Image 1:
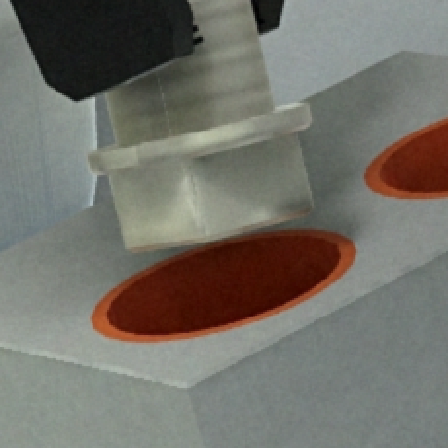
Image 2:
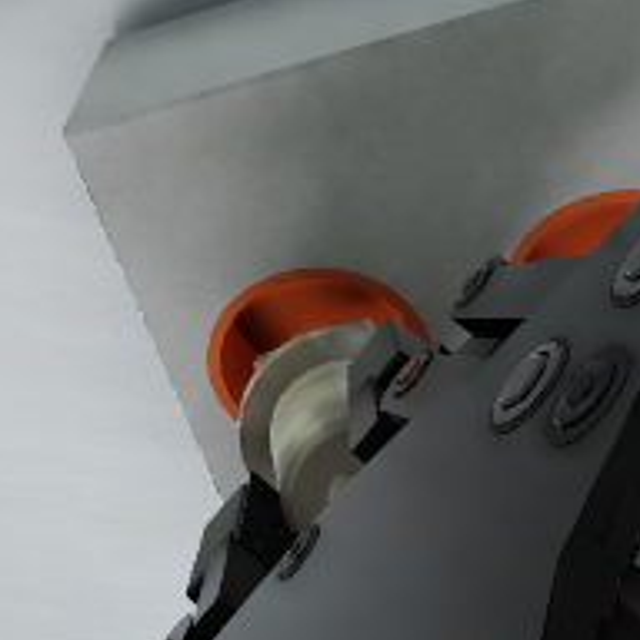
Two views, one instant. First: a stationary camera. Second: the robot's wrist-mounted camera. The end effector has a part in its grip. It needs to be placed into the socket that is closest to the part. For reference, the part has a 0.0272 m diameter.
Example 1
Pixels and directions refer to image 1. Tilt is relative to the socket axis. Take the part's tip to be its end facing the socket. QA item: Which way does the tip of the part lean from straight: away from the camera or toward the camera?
The tip leans 15° toward the camera.
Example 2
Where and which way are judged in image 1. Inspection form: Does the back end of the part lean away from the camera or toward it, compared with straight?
The back end leans 15° away from the camera.
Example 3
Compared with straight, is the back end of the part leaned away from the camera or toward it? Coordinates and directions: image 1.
Away from the camera
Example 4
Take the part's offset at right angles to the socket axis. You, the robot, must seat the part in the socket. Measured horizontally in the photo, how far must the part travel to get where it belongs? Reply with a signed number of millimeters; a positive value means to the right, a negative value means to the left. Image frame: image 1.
-1.4 mm
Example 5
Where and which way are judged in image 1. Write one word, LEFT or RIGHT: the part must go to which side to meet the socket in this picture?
LEFT
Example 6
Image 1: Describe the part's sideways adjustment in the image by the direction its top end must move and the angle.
Left, 3°
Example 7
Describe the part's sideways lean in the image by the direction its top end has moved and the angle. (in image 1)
Right, 3°
